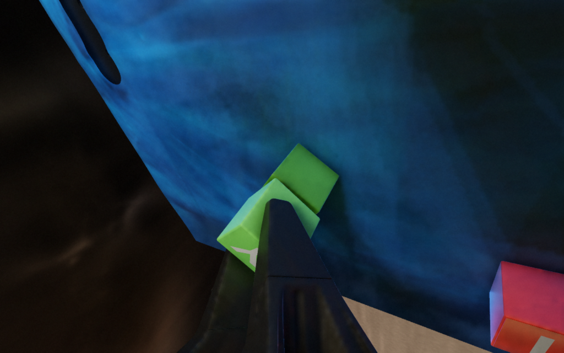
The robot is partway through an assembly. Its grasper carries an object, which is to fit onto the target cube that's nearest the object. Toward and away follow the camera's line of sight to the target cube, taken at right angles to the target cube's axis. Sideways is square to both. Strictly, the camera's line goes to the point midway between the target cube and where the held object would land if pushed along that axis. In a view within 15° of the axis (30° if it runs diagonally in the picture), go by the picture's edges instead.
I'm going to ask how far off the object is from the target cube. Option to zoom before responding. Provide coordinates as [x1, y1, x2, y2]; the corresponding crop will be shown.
[210, 140, 350, 280]
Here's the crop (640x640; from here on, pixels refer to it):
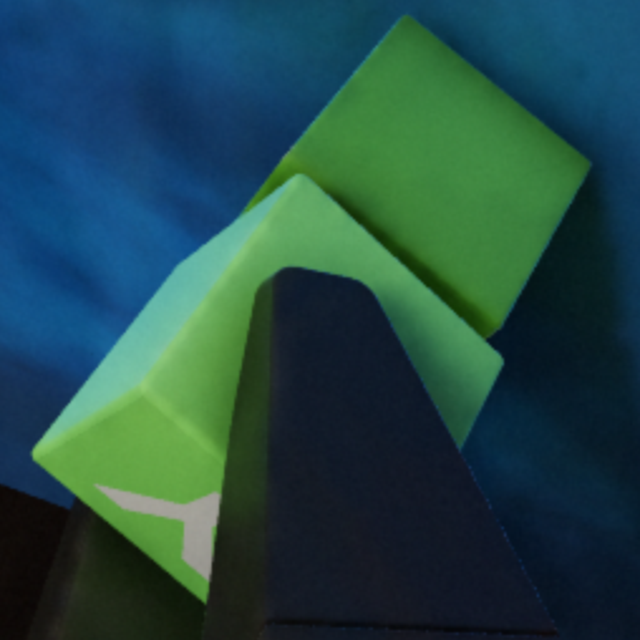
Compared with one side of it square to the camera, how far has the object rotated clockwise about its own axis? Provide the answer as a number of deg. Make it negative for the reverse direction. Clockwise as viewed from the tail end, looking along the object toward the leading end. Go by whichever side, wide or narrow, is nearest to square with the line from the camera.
+16
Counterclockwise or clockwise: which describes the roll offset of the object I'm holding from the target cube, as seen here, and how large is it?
Clockwise, 9°.
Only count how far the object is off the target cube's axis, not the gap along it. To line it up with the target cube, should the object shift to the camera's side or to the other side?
the other side
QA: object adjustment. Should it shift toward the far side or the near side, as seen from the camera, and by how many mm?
Far side, 3.2 mm
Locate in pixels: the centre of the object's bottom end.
[332, 307]
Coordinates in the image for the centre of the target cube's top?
[336, 299]
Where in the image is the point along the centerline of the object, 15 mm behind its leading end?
[267, 408]
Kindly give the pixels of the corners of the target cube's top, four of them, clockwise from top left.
[285, 154], [503, 330], [379, 422], [193, 273]
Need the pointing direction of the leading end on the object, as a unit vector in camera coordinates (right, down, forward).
[0.46, -0.63, 0.63]
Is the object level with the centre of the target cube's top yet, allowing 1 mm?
no
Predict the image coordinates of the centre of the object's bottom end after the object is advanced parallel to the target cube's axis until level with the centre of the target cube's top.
[347, 287]
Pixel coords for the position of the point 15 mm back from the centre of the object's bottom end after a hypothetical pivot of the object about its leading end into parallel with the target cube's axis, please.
[265, 404]
